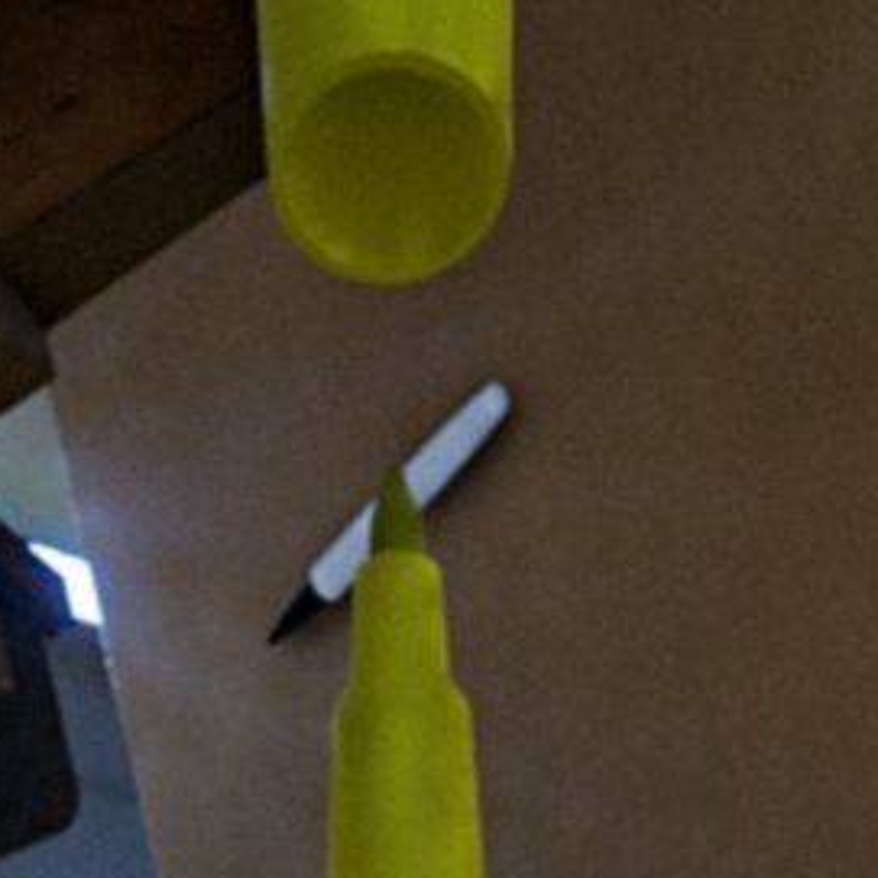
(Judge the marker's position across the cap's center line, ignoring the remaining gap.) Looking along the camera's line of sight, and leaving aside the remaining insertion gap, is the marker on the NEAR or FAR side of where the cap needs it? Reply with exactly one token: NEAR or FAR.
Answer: FAR
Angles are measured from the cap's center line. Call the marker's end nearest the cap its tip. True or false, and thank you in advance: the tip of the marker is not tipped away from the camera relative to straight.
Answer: False
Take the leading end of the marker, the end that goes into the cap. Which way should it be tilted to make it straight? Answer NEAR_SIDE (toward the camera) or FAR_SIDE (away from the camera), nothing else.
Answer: NEAR_SIDE
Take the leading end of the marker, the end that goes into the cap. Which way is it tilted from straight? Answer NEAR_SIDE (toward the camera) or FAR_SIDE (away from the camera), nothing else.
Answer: FAR_SIDE
